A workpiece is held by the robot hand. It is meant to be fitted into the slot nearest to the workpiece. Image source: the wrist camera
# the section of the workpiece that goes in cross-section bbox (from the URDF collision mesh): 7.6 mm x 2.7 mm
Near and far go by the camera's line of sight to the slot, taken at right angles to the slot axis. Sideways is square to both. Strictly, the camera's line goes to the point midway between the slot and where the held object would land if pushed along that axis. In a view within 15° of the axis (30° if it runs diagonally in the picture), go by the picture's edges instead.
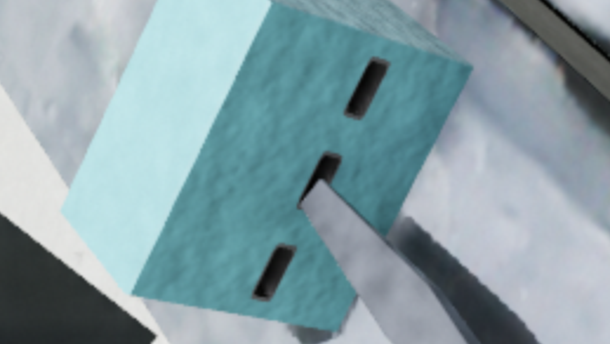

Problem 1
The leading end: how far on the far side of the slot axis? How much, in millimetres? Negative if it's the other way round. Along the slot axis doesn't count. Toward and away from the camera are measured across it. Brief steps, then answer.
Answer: Leading end at (311, 191), slot at (319, 182)
Gap along the axis ≈ 2.9 mm
Pushed straight in, it lands at (301, 182)
Its miss has a component of 12.6 px towards the camera
Scale that way ≈ 5.17 px/mm
Offset = 12.6 / 5.17 = 2.4 mm
Answer: -2.4

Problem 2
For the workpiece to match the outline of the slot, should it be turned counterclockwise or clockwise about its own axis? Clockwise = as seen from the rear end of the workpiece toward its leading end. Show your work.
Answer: Across its leading end, its midline runs from (300, 206) to (322, 177)
Matched to the slot, that would run from (303, 207) to (320, 176)
So it's rolled about 13° clockwise
Answer: Counterclockwise

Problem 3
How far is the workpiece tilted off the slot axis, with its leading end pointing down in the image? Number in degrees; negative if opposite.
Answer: -4

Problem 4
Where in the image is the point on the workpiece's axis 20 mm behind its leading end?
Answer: (377, 270)

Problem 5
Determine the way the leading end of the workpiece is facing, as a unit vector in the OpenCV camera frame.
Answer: [-0.48, -0.51, 0.71]

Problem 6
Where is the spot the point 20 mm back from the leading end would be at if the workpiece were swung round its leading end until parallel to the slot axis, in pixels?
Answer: (384, 263)
